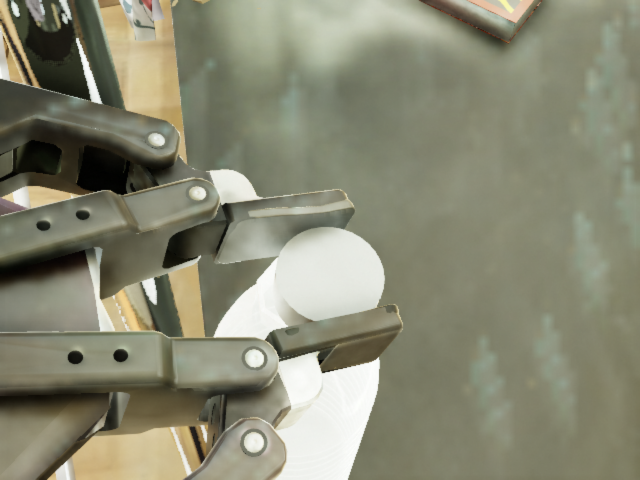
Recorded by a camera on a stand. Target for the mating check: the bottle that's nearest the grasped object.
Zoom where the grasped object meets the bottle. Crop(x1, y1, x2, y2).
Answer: crop(200, 190, 430, 420)
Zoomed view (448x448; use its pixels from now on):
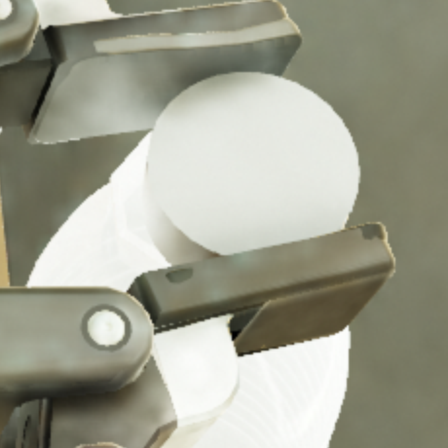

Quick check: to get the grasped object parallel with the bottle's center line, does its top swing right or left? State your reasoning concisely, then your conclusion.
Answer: Leading end at x=242, y=201
10 mm back along its center line: x=252, y=169
If it were straight, that would be at x=246, y=169
The difference has a component of 5.5 px right
At about 7.18 px/mm, that's 5.5 / 7.18 = 0.8 mm
Its top leans asin(0.8 / 10) = 5° that way, so its leading end points left
So: Left

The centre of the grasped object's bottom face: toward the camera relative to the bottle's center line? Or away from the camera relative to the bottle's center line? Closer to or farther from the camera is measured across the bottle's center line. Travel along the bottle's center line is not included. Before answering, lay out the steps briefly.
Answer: Leading end at x=242, y=201, bottle at x=192, y=195
Gap along the axis ≈ 2.4 mm
Pushed straight on, it lands at x=241, y=209
Its miss has a component of 9.0 px toward the camera
Scale that way ≈ 6.1 px/mm
Offset = 9.0 / 6.1 = 1.5 mm
So: Toward
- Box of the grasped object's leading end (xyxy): [141, 113, 343, 296]
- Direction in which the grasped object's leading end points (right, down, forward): [-0.13, 0.51, 0.85]
